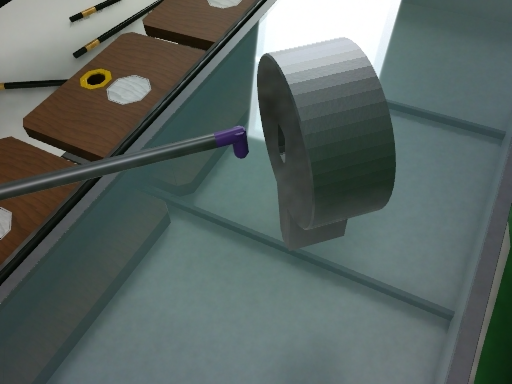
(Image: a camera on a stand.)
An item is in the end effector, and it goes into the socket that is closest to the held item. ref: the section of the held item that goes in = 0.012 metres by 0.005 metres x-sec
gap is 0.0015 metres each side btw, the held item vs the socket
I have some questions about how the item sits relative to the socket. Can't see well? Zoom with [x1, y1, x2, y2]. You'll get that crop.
[140, 30, 370, 260]
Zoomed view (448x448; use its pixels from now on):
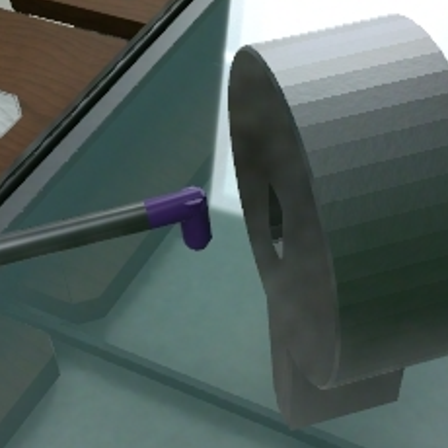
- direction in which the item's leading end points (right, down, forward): [0.96, -0.25, 0.12]
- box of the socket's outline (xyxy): [268, 182, 282, 258]

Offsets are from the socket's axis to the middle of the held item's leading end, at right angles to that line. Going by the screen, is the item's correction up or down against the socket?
The correction is down on the screen.

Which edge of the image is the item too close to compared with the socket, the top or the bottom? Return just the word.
top
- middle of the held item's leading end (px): [208, 216]

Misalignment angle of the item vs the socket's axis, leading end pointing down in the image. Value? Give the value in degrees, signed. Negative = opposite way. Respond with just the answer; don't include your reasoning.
0
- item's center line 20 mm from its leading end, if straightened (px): [96, 244]
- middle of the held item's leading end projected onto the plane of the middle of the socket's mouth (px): [274, 200]

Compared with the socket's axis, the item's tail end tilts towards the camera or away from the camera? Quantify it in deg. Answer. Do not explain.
1° away
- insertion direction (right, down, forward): [0.96, -0.25, 0.13]
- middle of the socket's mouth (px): [275, 222]
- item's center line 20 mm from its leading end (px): [96, 243]
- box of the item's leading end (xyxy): [201, 185, 214, 245]

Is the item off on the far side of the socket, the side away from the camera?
No

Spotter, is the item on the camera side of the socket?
Yes
